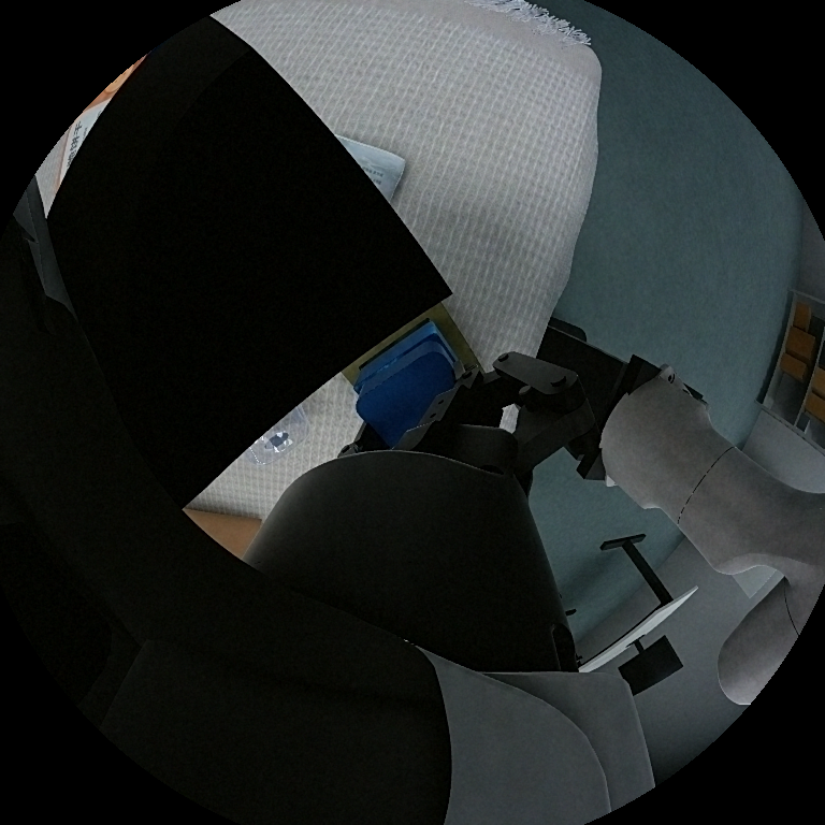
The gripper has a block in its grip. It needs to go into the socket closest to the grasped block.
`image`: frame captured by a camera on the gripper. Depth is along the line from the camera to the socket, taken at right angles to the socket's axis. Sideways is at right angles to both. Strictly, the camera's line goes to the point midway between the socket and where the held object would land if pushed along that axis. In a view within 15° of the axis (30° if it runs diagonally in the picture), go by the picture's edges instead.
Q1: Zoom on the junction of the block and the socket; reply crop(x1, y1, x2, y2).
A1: crop(310, 280, 500, 470)
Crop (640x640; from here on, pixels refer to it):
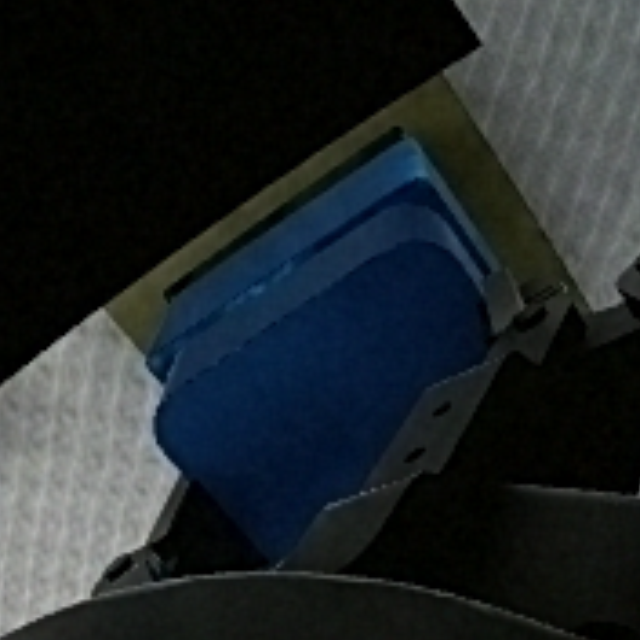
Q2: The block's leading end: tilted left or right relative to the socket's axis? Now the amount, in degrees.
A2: 7.9° right
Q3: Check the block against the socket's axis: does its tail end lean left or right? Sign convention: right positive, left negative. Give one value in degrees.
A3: -7.9
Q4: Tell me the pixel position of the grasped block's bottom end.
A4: (371, 331)
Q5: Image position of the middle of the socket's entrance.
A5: (359, 316)
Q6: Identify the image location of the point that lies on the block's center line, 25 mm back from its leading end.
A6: (374, 377)
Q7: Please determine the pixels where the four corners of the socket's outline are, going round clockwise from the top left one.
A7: (160, 293), (398, 123), (542, 340), (324, 487)
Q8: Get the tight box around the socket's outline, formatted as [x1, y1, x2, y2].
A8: [160, 123, 542, 487]
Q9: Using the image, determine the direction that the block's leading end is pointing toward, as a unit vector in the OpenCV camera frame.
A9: [0.00, -0.47, 0.88]
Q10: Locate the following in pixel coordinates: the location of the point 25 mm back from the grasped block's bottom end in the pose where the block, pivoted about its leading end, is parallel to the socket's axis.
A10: (392, 375)
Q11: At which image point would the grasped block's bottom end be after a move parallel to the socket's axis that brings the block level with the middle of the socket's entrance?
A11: (363, 314)
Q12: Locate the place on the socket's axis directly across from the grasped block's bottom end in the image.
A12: (367, 333)
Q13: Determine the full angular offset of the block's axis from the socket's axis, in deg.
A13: 8.4
